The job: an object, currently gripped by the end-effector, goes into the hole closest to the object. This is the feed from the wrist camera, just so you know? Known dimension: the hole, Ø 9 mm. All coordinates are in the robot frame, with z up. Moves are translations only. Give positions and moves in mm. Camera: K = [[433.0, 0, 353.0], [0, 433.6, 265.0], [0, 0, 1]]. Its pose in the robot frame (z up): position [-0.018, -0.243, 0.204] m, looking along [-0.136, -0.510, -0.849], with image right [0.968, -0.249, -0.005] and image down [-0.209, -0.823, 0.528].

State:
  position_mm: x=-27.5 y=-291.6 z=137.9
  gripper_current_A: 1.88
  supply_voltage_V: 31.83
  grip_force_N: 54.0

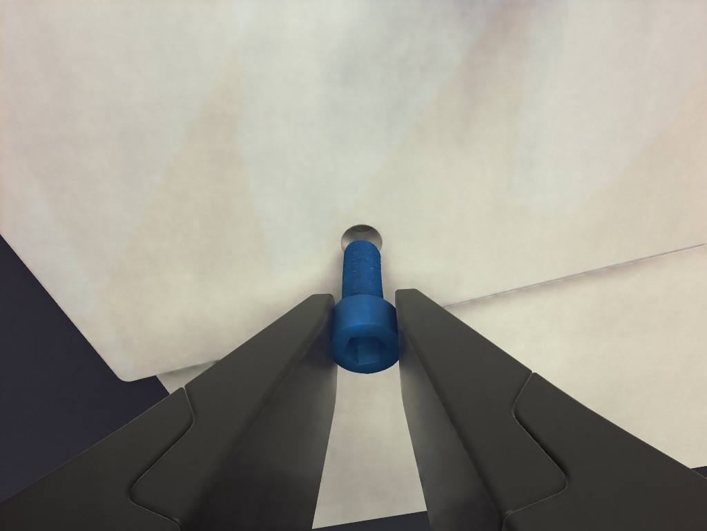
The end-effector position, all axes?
x=-27.5 y=-291.6 z=137.9
